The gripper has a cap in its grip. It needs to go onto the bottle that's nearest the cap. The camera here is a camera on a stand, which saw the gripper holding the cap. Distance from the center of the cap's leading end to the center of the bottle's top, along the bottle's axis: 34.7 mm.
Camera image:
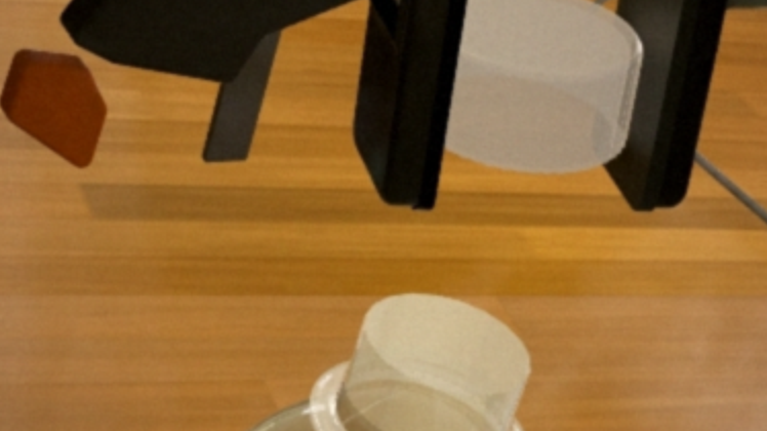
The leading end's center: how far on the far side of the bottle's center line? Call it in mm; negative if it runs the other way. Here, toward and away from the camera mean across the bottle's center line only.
1.6
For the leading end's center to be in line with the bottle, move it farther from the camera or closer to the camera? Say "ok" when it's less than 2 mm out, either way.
ok
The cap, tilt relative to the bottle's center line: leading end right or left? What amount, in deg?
right, 7 deg
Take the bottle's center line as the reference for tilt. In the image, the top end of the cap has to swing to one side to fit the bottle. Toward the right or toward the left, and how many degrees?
Toward the right, 7°
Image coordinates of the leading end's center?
(515, 119)
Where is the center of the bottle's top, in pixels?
(447, 342)
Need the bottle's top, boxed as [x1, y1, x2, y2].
[363, 292, 530, 395]
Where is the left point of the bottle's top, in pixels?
(364, 314)
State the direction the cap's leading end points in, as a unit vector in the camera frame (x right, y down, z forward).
[-0.12, 0.86, 0.50]
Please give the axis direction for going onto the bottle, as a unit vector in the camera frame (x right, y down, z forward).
[-0.24, 0.84, 0.49]
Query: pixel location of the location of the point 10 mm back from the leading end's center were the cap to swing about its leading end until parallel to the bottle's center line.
(538, 52)
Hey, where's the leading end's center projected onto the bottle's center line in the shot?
(520, 126)
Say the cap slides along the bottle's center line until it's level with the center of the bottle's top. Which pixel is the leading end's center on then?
(443, 334)
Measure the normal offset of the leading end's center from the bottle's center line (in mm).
1.8 mm
